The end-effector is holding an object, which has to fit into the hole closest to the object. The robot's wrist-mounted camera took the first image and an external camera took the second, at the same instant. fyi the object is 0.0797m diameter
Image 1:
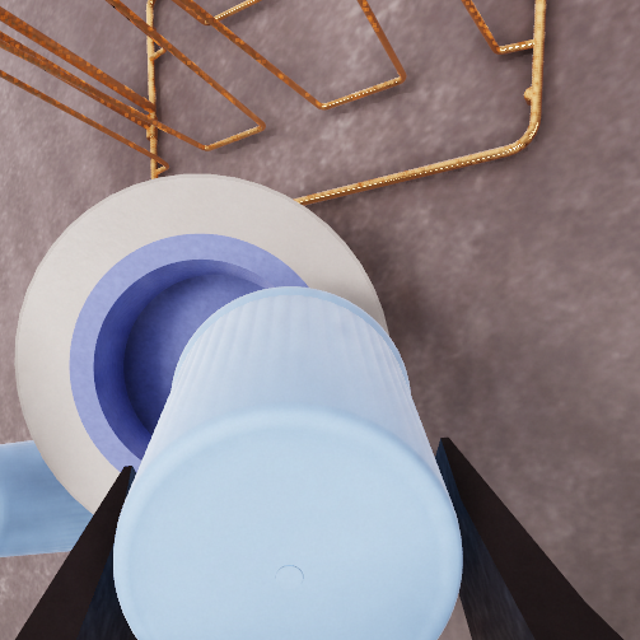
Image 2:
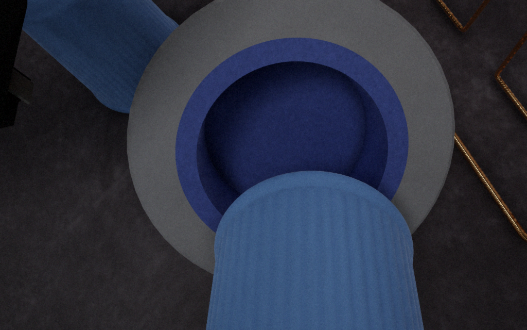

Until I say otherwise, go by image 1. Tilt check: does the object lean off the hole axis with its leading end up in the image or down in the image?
Up

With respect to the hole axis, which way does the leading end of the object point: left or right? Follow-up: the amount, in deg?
0°

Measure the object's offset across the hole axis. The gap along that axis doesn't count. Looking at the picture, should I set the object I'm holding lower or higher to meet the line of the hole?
higher
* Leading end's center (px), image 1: (291, 410)
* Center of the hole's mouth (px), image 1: (205, 374)
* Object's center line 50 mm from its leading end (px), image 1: (291, 460)
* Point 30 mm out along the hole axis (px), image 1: (189, 377)
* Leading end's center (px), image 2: (311, 255)
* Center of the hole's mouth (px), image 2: (292, 159)
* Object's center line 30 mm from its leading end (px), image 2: (311, 313)
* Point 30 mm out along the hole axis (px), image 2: (301, 190)
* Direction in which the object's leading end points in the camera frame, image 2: [0.10, -0.46, 0.88]
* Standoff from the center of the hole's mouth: 0.0222 m
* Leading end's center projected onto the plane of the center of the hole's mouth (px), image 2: (303, 227)
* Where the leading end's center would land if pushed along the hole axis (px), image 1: (292, 404)
